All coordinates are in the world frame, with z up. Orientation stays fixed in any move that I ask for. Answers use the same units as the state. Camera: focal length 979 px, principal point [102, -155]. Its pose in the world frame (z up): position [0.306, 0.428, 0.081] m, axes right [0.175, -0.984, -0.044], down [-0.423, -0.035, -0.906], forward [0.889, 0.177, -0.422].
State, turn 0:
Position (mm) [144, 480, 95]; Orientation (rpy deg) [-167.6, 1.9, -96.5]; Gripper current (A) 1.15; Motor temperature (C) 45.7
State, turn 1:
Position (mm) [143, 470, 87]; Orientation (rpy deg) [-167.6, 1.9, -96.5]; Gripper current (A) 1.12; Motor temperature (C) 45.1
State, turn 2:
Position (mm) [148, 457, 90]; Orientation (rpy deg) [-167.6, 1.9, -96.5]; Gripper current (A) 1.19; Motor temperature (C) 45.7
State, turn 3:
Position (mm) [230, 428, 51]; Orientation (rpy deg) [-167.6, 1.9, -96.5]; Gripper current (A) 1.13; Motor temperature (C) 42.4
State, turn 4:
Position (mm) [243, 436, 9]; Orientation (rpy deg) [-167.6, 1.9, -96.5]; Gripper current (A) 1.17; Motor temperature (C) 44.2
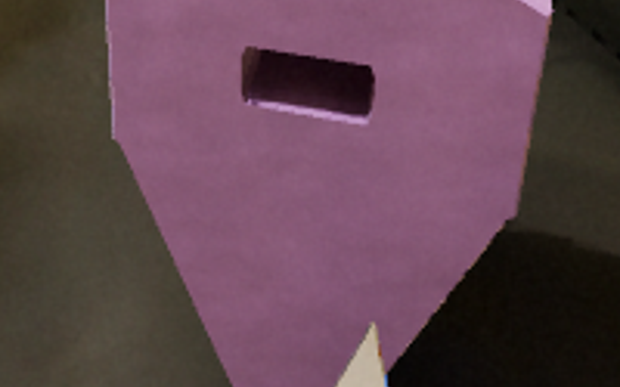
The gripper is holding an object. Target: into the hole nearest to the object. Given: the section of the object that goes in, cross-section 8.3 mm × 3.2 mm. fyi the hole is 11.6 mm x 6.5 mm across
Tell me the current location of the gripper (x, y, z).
[243, 436, 9]
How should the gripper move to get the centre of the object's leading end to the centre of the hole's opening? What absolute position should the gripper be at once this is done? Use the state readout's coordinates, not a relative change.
[267, 440, 10]
